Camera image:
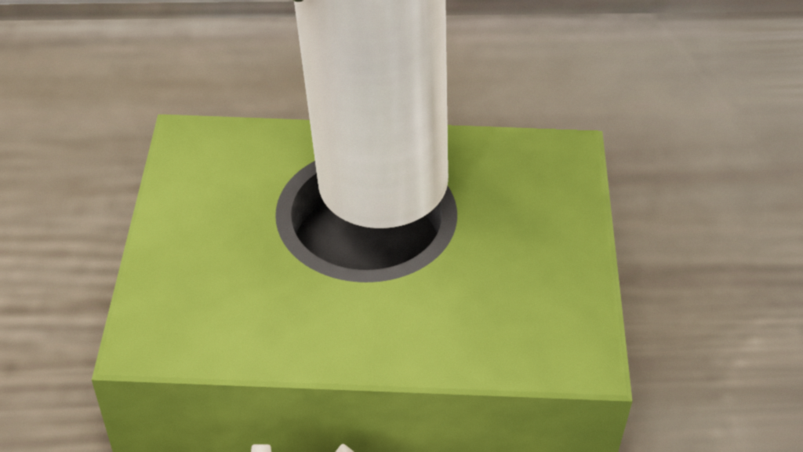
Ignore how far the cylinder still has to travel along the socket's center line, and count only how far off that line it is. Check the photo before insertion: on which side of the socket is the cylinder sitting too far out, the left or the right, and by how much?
The right, 3.7 mm

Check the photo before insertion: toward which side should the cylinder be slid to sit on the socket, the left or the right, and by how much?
The left, 3.7 mm

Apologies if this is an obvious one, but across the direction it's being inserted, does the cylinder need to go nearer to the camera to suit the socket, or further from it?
nearer

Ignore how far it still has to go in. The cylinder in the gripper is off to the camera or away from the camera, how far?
Away from the camera, 5.8 mm.

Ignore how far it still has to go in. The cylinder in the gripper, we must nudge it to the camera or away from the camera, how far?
To the camera, 5.8 mm.

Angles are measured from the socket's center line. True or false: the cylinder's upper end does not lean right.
true

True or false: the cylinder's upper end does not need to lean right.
false
